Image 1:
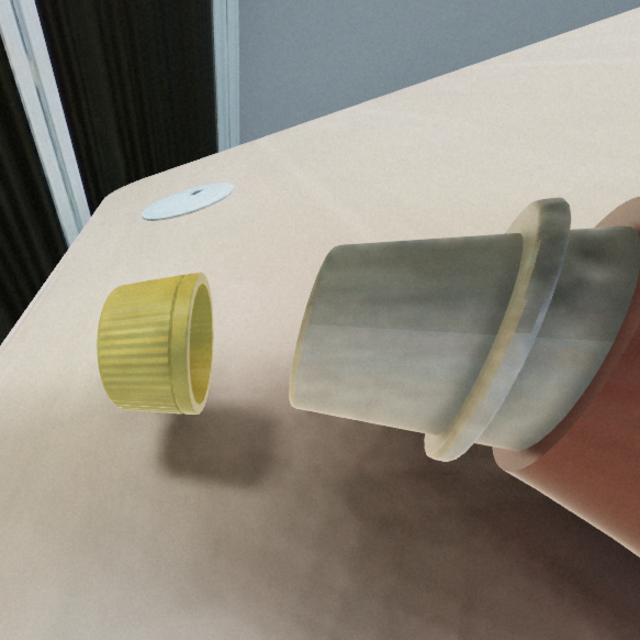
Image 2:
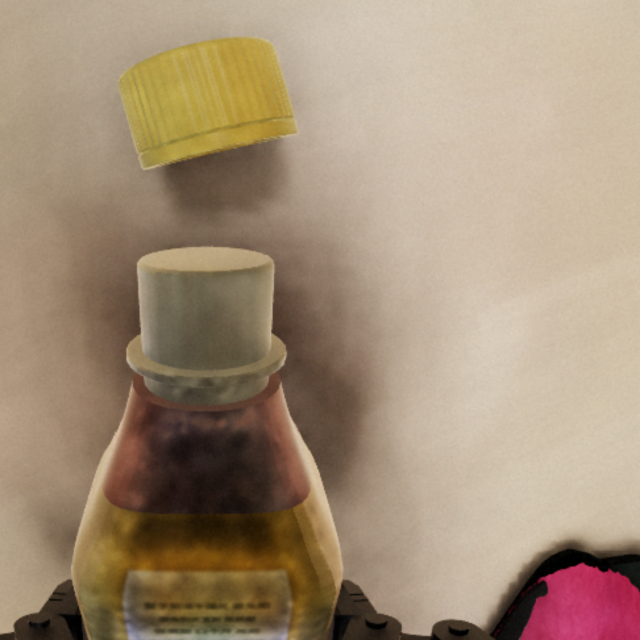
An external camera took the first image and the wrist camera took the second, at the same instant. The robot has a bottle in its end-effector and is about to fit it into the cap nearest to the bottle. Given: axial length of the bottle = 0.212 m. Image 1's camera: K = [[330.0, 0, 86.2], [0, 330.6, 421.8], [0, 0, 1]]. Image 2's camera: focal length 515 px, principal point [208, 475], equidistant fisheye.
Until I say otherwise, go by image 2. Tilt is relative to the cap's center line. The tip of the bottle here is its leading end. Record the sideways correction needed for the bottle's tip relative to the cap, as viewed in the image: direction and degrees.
Left, 14°

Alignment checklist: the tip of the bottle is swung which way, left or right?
right

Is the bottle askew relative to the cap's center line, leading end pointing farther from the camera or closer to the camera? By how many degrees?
1° closer

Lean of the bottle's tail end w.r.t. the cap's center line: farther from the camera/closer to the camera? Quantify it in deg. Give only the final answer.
1° farther

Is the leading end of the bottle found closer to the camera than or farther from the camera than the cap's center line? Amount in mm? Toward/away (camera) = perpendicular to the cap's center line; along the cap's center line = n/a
6.8 mm closer

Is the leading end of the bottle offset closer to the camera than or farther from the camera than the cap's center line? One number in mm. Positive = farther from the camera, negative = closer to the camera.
-6.8

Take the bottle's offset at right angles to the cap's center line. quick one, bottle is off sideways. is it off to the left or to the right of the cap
to the left
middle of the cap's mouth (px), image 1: [202, 346]
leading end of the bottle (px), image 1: [312, 332]
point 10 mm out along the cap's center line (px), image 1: [252, 343]
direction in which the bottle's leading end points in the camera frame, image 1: [-0.75, -0.25, 0.61]
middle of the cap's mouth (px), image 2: [220, 149]
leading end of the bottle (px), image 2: [205, 257]
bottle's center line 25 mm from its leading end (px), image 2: [206, 376]
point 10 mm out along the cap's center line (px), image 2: [232, 197]
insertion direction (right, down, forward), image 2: [-0.25, -0.80, -0.55]
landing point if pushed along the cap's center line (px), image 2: [178, 159]
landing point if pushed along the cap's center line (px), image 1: [192, 339]

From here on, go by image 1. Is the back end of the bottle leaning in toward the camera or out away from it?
toward
